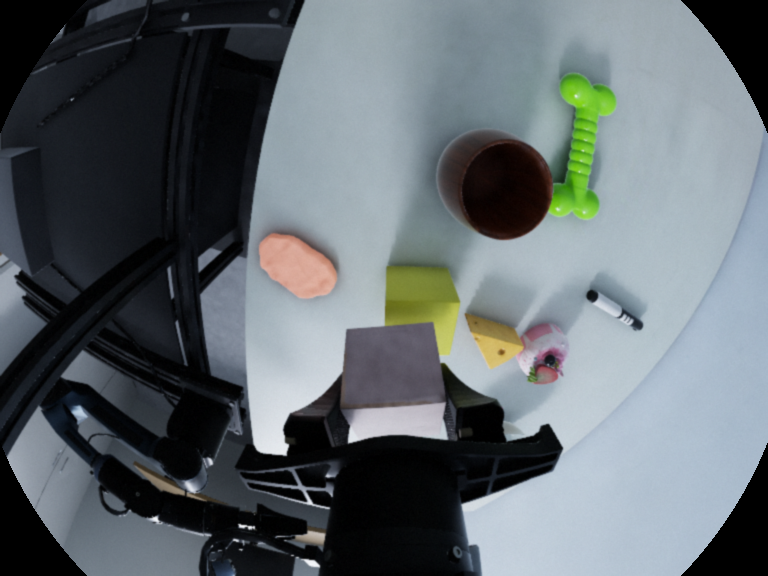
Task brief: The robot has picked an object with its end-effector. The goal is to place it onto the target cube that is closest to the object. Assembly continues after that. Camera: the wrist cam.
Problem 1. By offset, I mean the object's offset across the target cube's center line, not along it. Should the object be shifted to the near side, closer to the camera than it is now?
No

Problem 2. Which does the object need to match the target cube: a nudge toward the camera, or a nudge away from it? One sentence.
It needs a nudge away from the camera.

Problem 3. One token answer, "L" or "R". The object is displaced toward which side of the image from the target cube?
L

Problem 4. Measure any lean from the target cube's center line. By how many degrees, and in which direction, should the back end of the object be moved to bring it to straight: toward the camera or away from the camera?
11°, toward the camera

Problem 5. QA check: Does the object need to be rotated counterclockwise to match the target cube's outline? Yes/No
No
